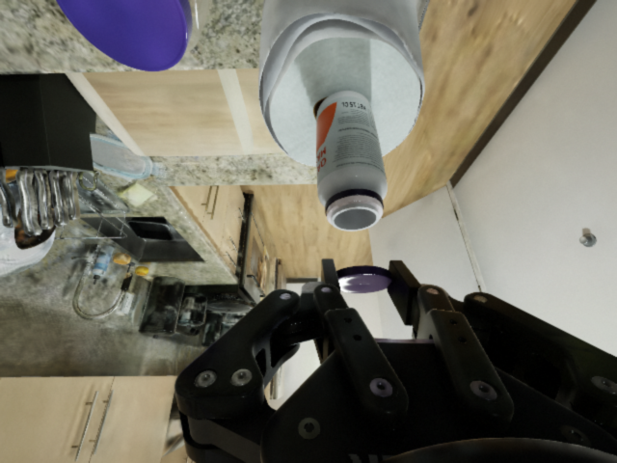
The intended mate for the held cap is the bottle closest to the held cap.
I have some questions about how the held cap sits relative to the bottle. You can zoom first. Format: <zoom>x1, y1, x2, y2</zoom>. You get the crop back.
<zoom>290, 190, 410, 310</zoom>
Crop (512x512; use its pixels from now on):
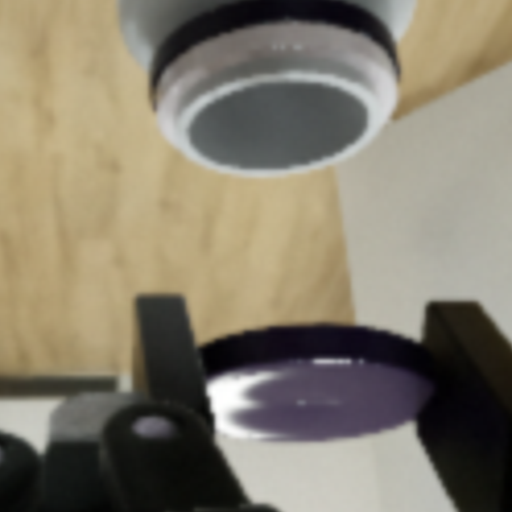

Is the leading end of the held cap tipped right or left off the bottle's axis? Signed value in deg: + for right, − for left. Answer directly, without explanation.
+1

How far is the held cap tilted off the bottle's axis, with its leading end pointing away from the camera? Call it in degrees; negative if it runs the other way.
+2

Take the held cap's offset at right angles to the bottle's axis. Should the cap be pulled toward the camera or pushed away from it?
pulled

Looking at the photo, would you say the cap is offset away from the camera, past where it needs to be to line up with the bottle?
Yes

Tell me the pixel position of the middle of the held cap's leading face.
[302, 372]

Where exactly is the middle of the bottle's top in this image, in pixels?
[277, 129]

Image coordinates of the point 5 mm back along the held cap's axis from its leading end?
[304, 405]

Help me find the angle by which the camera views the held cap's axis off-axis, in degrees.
70

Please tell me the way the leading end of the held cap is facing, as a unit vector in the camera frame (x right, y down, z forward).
[0.02, -0.87, 0.50]

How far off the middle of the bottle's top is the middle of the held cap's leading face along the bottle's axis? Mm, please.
36.7 mm

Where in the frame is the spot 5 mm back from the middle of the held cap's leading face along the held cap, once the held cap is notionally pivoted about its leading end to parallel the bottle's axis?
[305, 405]

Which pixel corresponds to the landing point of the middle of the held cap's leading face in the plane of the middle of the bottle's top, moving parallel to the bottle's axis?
[279, 155]

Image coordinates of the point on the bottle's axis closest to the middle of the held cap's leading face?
[301, 354]
